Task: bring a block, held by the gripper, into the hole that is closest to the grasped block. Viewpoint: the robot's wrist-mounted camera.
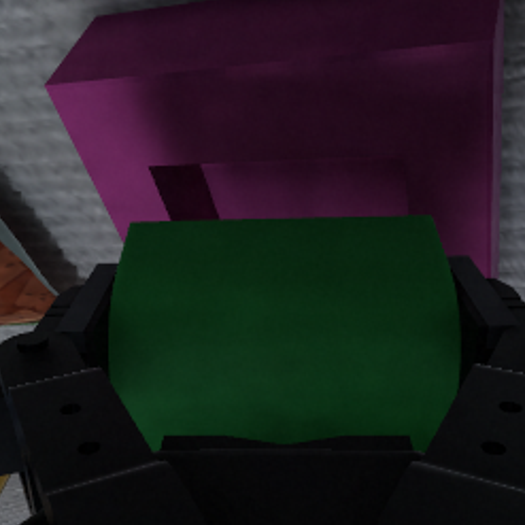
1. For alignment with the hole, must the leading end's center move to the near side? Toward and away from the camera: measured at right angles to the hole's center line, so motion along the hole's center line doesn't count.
No

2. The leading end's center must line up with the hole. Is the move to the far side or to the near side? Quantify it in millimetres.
Far side, 10 mm

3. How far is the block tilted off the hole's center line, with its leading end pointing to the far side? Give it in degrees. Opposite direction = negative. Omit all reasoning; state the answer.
16

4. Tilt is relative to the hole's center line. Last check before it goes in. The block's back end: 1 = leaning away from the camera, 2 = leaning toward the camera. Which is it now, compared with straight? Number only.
2

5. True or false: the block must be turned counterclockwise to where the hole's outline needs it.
True

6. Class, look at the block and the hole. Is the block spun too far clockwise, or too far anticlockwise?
clockwise

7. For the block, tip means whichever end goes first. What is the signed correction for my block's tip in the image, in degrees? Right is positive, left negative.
12°

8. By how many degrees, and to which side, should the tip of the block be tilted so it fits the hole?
12° to the right

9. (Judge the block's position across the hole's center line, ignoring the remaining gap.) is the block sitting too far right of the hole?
yes

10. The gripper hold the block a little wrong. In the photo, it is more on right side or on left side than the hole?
Right side

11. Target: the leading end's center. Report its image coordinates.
[278, 335]

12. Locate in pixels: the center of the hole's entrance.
[291, 257]

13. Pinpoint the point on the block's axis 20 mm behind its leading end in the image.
[279, 394]

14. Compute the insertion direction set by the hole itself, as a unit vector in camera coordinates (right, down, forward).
[0.29, -0.78, 0.55]

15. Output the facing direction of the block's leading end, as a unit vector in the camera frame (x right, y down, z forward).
[0.05, -0.65, 0.76]

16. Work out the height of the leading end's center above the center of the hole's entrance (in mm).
34 mm

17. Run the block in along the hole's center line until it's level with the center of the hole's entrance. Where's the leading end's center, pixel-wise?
[310, 236]
